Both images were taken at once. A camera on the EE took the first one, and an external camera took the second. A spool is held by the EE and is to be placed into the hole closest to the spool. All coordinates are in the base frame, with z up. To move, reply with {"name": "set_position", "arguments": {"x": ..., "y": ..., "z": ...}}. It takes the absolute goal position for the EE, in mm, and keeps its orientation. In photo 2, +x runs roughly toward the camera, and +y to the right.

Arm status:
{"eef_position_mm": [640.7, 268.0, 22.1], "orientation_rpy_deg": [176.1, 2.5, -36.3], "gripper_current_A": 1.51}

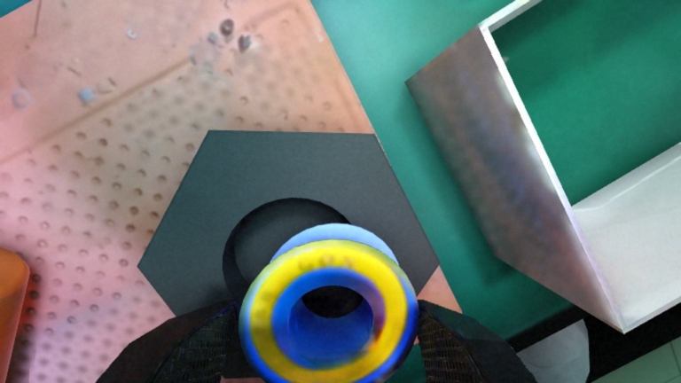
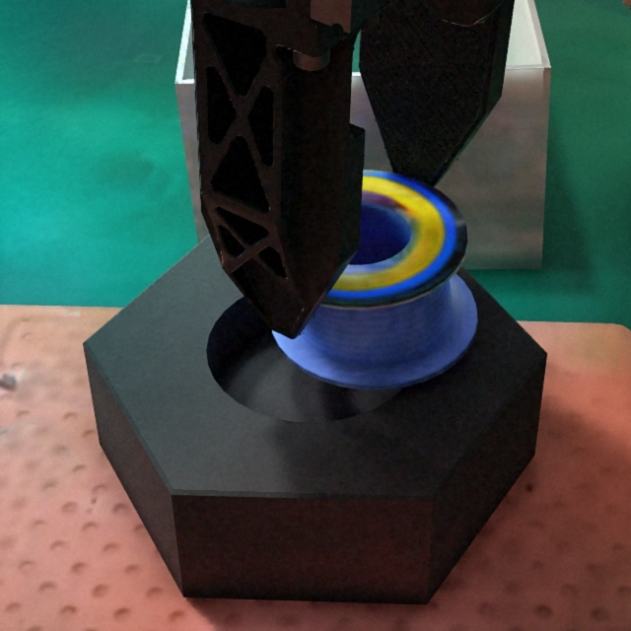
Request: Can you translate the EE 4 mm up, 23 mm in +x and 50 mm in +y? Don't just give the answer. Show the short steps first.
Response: Now at [640.7, 268.0, 22.1]
Move by [23.0, 50.0, 4.0]
x: 640.7 + 23.0 = 663.7
y: 268.0 + 50.0 = 318.0
z: 22.1 + 4.0 = 26.1
So: {"name": "set_position", "arguments": {"x": 663.7, "y": 318.0, "z": 26.1}}
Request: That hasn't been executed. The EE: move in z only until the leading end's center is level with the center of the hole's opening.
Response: {"name": "set_position", "arguments": {"x": 640.7, "y": 268.0, "z": 20.4}}
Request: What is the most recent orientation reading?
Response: [176.1, 2.5, -36.3]
